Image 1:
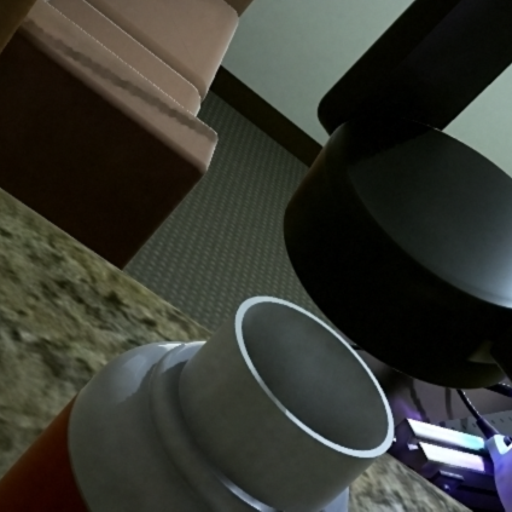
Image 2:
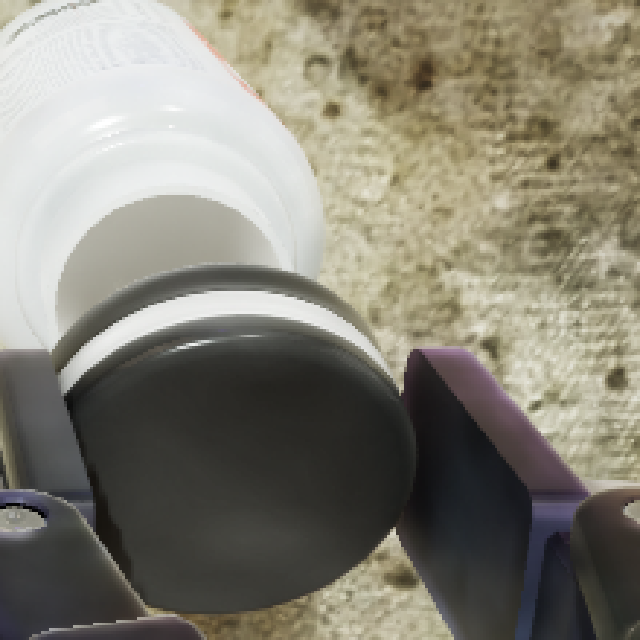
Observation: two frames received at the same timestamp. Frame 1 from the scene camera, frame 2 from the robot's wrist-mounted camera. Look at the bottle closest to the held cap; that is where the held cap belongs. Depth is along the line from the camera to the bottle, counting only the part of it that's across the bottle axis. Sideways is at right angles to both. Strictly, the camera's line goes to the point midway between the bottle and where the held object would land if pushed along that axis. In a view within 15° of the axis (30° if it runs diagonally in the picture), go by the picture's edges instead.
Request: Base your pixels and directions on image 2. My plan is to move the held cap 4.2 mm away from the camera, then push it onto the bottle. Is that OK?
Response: Not yet. That move goes the wrong way. Swing the held cap's back end 5° right and 14° toward the camera, pivoting on its leading end. Move the held cap 4.2 mm toward the camera. Then slide it straight on.
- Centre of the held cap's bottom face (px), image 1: (406, 278)
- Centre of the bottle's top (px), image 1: (317, 372)
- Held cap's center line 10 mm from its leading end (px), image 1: (444, 229)
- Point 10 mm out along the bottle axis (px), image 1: (359, 329)
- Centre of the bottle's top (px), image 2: (169, 304)
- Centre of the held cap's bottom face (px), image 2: (208, 405)
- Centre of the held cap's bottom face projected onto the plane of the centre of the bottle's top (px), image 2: (179, 333)
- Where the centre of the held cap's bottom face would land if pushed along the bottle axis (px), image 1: (306, 379)
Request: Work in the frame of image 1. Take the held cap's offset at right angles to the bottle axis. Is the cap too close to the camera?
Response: Yes.
